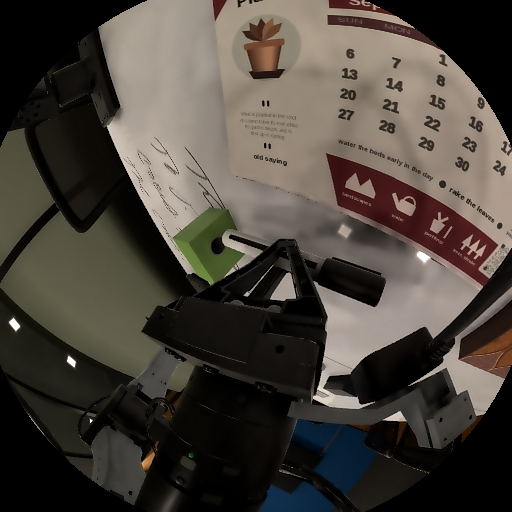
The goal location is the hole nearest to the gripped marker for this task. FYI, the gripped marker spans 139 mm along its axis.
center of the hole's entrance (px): x=218, y=245
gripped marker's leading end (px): x=228, y=237
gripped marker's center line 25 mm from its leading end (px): x=246, y=243
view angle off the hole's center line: 40 deg
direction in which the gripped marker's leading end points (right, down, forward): [-0.74, -0.29, 0.60]
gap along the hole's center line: 11.5 mm
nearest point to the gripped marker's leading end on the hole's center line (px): x=225, y=247
